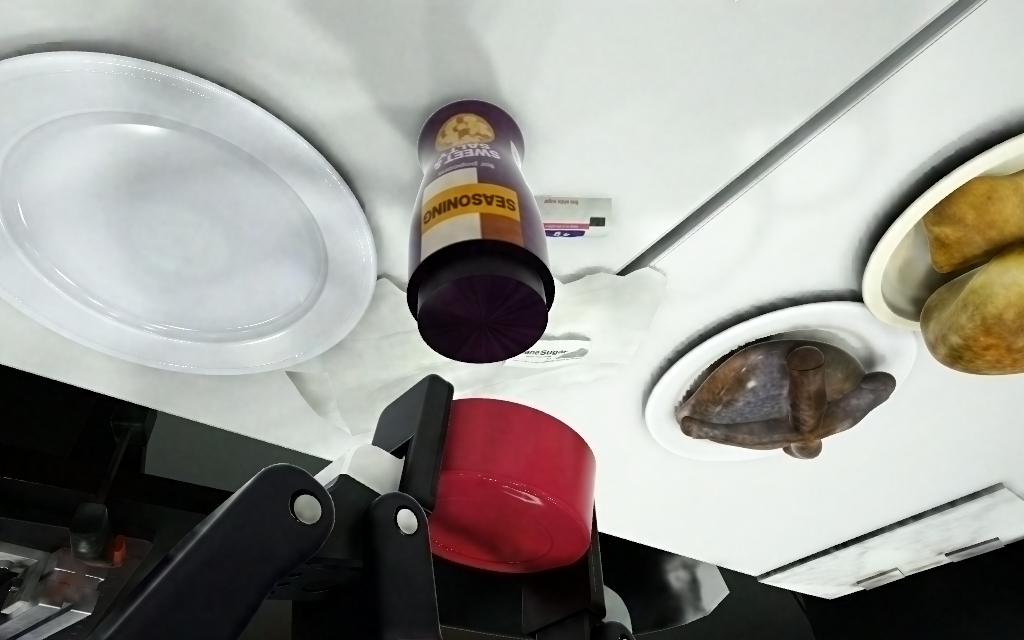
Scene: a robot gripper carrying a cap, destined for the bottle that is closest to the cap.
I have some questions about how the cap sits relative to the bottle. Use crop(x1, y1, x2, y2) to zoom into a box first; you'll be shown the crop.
crop(240, 190, 690, 640)
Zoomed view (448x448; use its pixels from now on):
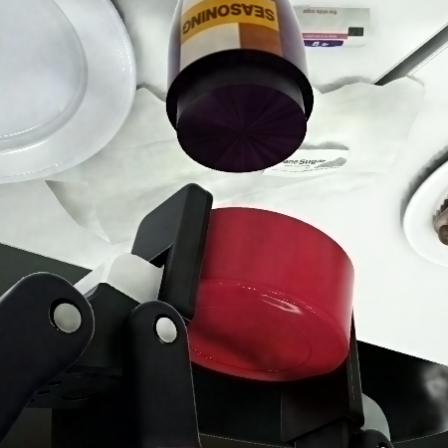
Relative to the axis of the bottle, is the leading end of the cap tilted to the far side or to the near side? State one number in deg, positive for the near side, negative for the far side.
-2
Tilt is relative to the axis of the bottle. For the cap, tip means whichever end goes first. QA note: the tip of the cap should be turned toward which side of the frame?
Left
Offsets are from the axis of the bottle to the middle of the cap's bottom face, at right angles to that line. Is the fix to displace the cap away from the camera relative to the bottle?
Yes
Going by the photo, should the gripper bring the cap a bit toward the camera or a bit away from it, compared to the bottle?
A bit away from the camera, 2.4 mm.
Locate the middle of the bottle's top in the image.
(242, 132)
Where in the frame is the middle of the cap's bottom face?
(259, 265)
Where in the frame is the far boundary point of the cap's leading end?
(261, 311)
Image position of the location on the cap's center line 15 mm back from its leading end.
(247, 318)
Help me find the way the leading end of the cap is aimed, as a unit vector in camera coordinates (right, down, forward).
[0.17, -0.70, 0.70]
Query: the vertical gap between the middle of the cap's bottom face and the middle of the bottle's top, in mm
49.8
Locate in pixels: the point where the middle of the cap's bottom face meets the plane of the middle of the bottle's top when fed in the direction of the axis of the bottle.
(247, 126)
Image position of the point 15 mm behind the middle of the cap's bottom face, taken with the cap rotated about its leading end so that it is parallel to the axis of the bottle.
(263, 320)
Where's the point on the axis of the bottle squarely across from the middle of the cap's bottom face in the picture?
(252, 270)
